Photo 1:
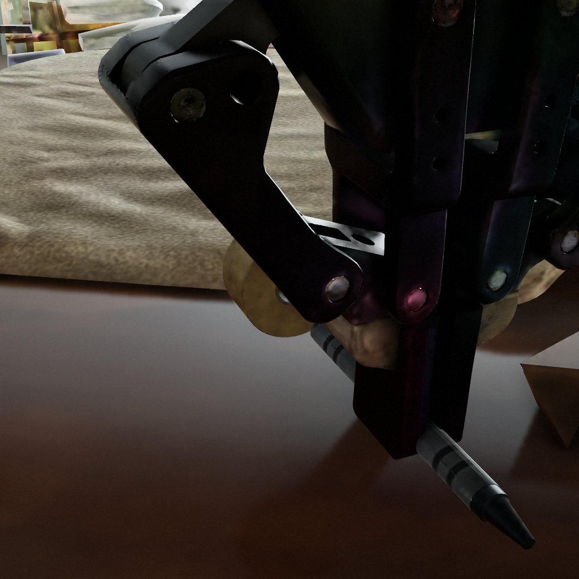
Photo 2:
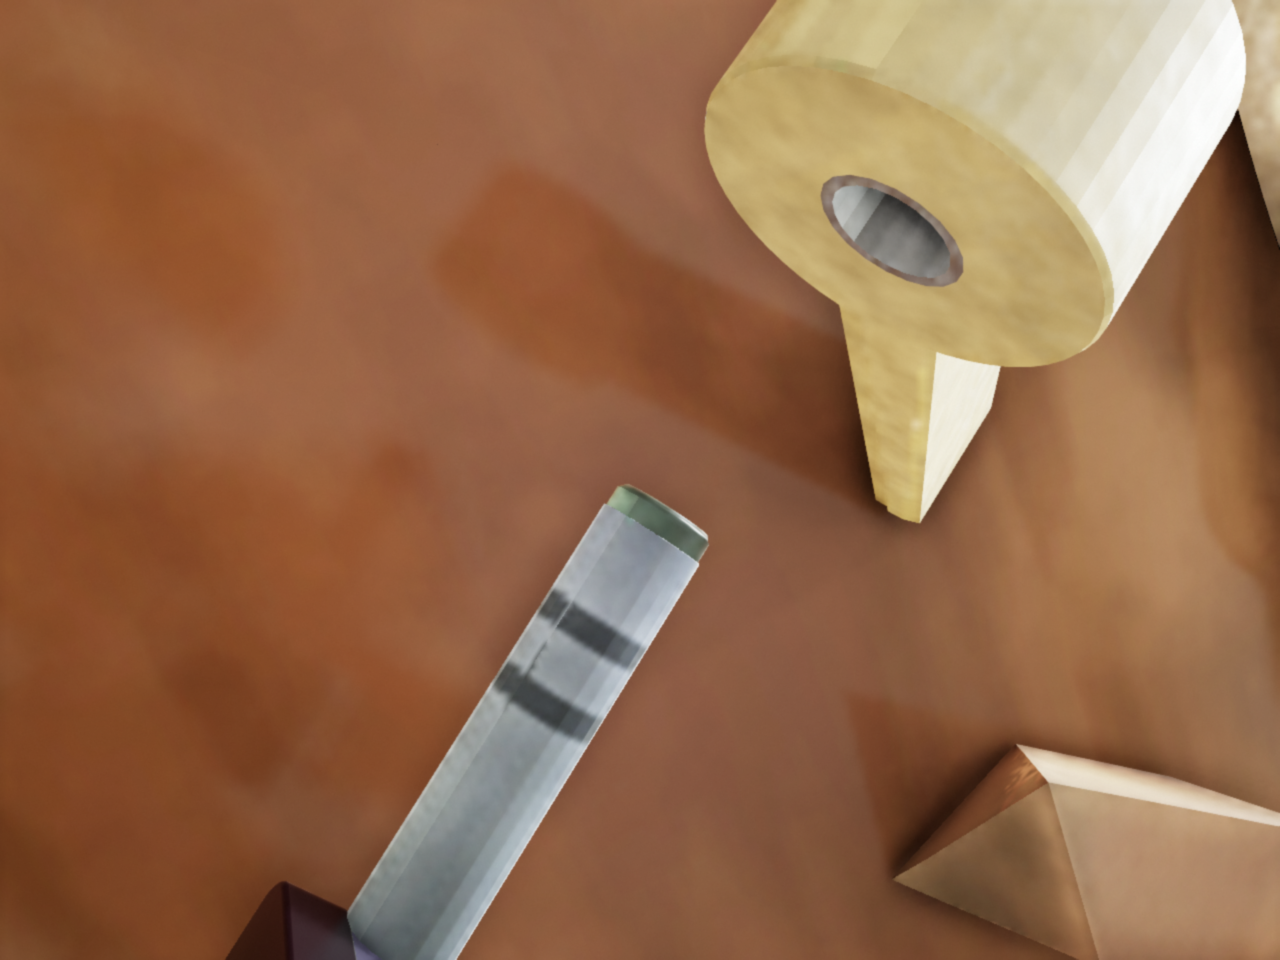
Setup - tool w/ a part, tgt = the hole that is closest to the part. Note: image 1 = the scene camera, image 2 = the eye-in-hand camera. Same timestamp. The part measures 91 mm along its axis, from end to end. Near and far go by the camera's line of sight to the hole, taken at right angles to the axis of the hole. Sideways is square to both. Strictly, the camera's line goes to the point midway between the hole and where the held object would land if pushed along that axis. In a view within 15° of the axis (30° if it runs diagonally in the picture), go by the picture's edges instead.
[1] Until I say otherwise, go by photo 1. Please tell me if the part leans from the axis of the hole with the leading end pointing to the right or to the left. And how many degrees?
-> 0°
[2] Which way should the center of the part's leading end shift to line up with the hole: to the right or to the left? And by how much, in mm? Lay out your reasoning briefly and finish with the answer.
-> Leading end at (321, 328), hole at (294, 288)
Gap along the axis ≈ 26.5 mm
Pushed straight in, it lands at (287, 291)
Its miss has a component of 7.3 px to the left
Scale that way ≈ 3.32 px/mm
Offset = 7.3 / 3.32 = 2.2 mm
Final answer: Right, 2.2 mm
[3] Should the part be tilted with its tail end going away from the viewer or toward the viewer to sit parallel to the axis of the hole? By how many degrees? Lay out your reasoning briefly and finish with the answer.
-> Leading end at (321, 328)
50 mm back along its center line: (418, 428)
If it were straight, that would be at (408, 421)
The difference has a component of 12.9 px away from the viewer
At about 3.21 px/mm, that's 12.9 / 3.21 = 4.0 mm
Its tail end leans asin(4.0 / 50) = 5° that way, so its leading end points toward the viewer
Final answer: Toward, 5°
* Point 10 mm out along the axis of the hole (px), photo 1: (307, 301)
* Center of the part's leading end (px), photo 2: (667, 509)
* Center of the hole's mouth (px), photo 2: (889, 233)
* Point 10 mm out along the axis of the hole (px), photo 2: (818, 340)
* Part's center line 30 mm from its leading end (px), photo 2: (431, 887)
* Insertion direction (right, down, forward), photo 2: [0.55, -0.82, 0.17]
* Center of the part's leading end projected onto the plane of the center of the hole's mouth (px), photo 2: (864, 213)
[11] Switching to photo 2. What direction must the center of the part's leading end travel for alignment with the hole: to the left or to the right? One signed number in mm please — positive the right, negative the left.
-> 2.4
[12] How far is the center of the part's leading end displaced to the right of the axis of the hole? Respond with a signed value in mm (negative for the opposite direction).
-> -2.4
